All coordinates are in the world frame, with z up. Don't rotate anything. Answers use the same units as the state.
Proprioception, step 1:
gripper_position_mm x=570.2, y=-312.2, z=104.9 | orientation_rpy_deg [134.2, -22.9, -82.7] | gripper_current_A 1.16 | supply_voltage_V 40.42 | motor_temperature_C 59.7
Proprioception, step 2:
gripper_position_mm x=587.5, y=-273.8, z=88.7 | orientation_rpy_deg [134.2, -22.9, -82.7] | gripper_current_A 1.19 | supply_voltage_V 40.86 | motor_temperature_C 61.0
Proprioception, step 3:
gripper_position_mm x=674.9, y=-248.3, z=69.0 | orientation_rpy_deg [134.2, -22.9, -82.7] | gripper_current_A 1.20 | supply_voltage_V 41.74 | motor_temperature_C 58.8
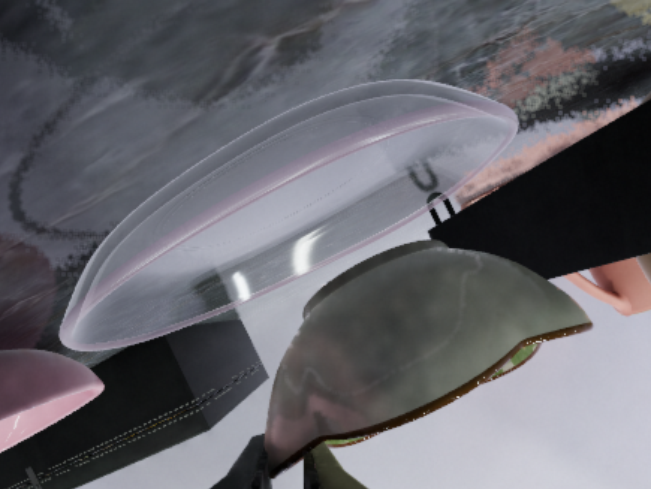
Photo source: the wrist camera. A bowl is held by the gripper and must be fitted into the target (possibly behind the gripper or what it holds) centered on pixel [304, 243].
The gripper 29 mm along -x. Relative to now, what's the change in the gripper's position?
x=-29.0, y=0.0, z=0.0
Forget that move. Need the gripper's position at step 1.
x=570.2, y=-312.2, z=104.9
